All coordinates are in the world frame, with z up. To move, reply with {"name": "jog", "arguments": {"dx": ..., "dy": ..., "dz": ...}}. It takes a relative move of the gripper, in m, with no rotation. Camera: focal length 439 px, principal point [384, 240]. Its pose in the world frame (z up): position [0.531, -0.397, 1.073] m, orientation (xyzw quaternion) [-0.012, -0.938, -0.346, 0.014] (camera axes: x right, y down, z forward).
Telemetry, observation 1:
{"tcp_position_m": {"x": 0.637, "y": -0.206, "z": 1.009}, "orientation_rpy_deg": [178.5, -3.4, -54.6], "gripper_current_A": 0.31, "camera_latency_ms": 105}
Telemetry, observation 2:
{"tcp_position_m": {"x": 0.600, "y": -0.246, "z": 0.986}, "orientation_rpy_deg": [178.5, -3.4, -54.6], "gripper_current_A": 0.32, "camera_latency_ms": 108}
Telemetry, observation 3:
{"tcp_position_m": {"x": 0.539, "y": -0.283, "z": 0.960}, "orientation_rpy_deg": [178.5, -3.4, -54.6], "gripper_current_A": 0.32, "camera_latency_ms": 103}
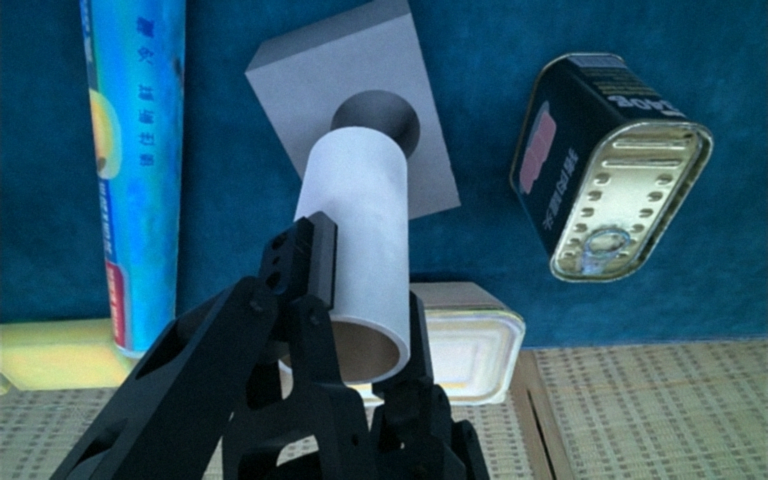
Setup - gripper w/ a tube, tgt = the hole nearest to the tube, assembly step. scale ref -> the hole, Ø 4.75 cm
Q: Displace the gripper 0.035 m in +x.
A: {"name": "jog", "arguments": {"dx": 0.035, "dy": 0.000, "dz": 0.000}}

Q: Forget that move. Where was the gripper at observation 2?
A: {"x": 0.600, "y": -0.246, "z": 0.986}

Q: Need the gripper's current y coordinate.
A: -0.283 m

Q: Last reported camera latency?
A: 103 ms

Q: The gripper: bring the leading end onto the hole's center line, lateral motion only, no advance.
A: {"name": "jog", "arguments": {"dx": -0.009, "dy": -0.001, "dz": 0.000}}
